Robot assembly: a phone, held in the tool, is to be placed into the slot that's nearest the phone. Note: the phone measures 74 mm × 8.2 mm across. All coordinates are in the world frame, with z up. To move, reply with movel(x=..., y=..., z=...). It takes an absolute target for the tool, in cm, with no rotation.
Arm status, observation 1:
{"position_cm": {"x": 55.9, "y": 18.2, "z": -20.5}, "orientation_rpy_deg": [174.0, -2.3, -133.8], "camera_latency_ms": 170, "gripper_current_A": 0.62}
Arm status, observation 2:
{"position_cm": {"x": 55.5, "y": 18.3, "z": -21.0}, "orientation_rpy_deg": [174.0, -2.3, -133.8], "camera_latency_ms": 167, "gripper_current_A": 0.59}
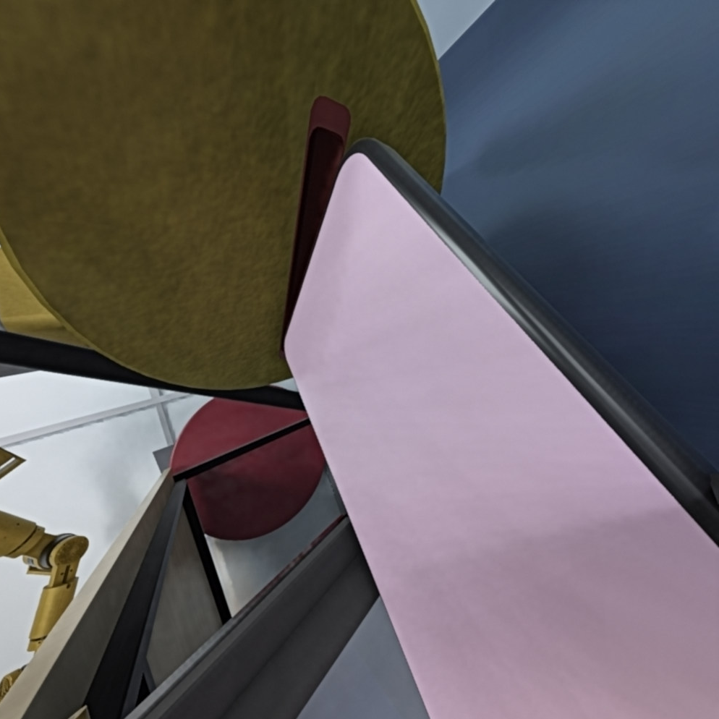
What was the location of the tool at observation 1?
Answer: {"x": 55.9, "y": 18.2, "z": -20.5}
